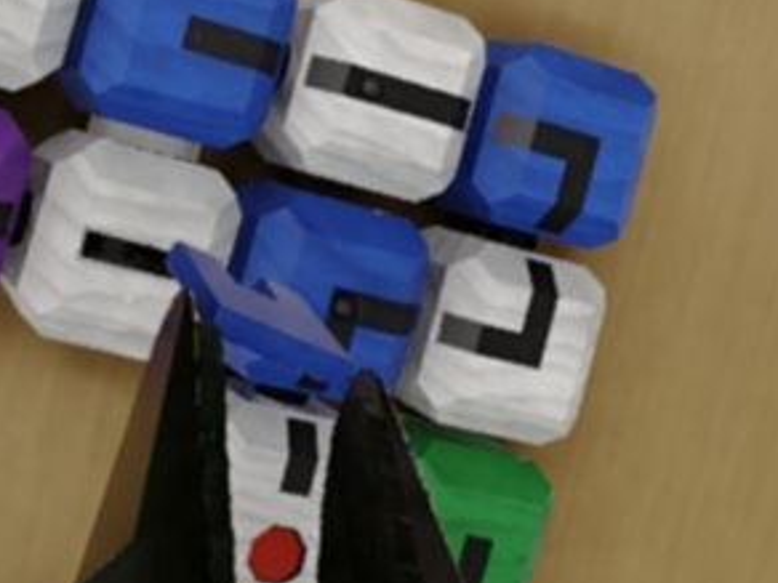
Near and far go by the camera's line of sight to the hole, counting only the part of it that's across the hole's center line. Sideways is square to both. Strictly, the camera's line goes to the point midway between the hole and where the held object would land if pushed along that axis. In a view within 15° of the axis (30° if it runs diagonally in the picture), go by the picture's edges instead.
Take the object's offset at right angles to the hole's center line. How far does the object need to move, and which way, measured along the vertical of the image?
4.0 mm toward the bottom

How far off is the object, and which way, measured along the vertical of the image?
4.0 mm toward the top

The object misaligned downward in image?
No

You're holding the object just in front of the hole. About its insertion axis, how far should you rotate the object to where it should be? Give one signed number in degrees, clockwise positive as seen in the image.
-9°

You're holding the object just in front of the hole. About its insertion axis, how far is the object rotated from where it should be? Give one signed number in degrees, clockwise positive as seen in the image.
+9°

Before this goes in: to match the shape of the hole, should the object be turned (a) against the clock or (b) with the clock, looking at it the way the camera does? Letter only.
a

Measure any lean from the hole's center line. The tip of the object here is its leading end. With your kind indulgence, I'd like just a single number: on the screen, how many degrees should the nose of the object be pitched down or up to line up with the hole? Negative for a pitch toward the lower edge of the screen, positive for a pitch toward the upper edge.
-11°

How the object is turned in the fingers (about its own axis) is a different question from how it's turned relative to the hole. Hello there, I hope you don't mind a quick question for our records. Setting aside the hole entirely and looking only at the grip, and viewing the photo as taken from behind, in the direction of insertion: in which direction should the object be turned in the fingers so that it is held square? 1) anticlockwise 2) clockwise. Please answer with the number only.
1

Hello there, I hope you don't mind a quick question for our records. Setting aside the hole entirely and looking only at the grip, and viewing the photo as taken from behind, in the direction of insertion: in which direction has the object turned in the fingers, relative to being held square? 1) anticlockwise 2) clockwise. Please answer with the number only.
2

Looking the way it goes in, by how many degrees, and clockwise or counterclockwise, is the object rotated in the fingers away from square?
It's rotated 8° clockwise away from square.

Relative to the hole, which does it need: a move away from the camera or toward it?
away

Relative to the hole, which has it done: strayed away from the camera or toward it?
toward

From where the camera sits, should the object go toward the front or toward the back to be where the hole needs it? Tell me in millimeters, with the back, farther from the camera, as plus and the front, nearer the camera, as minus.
+4.0 mm
